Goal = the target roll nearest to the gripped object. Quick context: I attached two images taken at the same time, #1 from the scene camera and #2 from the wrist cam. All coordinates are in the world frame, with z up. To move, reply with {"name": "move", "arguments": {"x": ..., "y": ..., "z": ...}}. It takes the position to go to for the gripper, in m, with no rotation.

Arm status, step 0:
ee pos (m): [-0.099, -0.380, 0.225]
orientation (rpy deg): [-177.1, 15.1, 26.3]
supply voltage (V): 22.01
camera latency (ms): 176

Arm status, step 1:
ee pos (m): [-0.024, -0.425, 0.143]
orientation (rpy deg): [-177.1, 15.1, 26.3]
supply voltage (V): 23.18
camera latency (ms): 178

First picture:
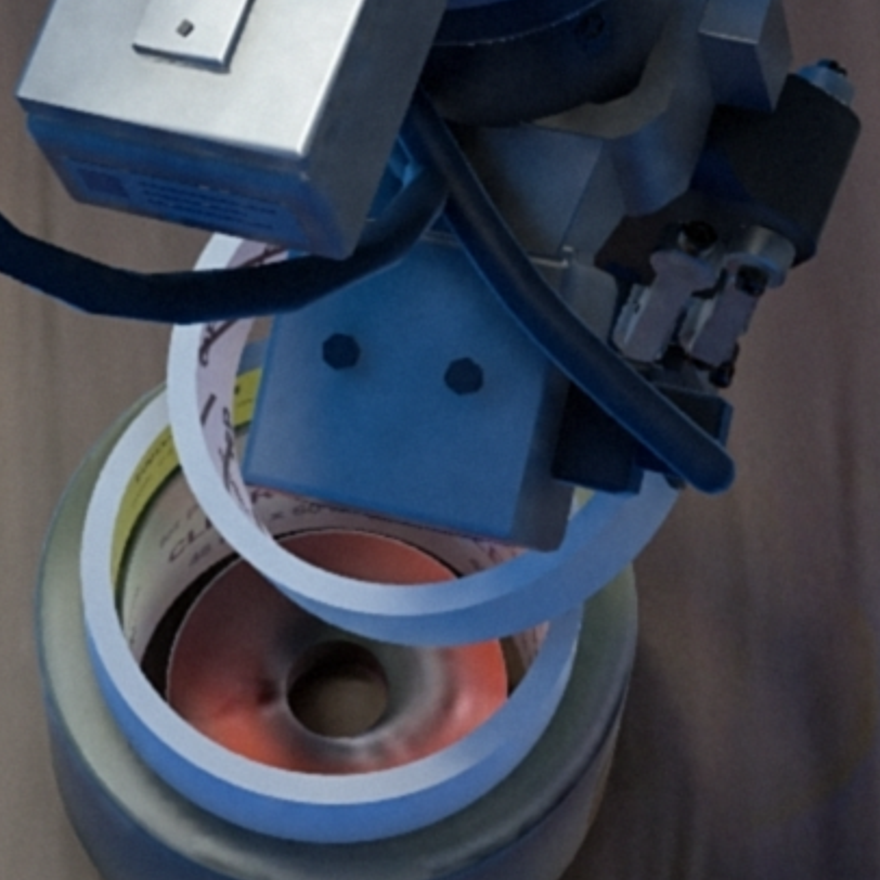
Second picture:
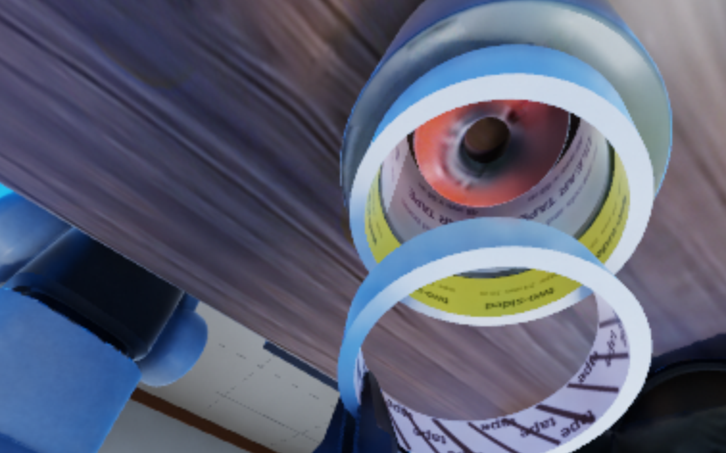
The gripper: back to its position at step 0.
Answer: {"name": "move", "arguments": {"x": -0.099, "y": -0.380, "z": 0.225}}

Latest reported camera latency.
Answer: 178 ms
